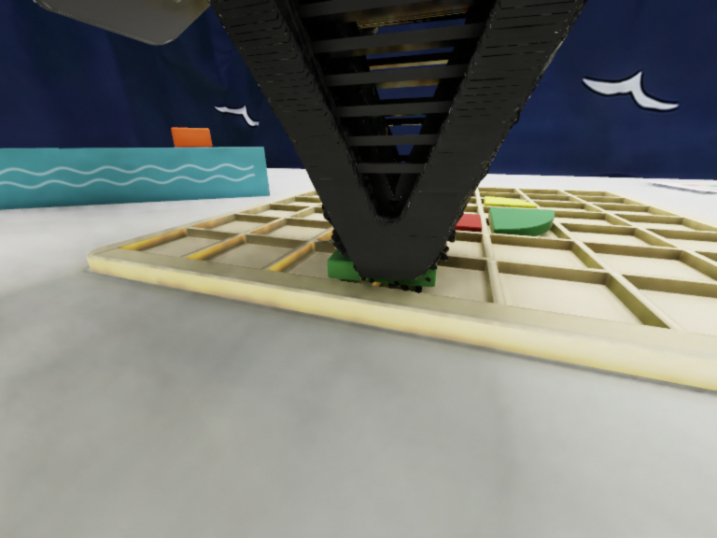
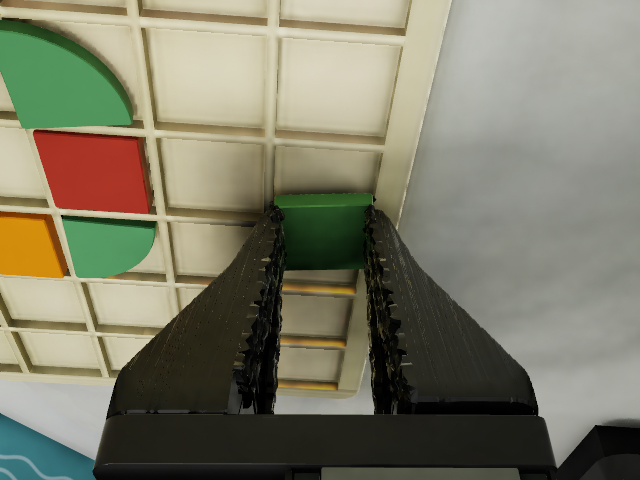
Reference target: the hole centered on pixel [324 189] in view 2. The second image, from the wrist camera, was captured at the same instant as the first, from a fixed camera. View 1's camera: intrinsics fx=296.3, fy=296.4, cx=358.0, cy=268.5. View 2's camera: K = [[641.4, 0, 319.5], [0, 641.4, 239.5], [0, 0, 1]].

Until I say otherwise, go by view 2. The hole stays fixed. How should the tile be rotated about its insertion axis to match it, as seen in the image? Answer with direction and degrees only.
clockwise 6 degrees
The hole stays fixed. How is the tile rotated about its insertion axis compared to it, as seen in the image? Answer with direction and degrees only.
counterclockwise 6 degrees
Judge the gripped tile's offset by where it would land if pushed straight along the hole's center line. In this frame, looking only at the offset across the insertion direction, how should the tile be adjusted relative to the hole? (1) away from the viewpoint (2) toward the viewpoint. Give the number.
2
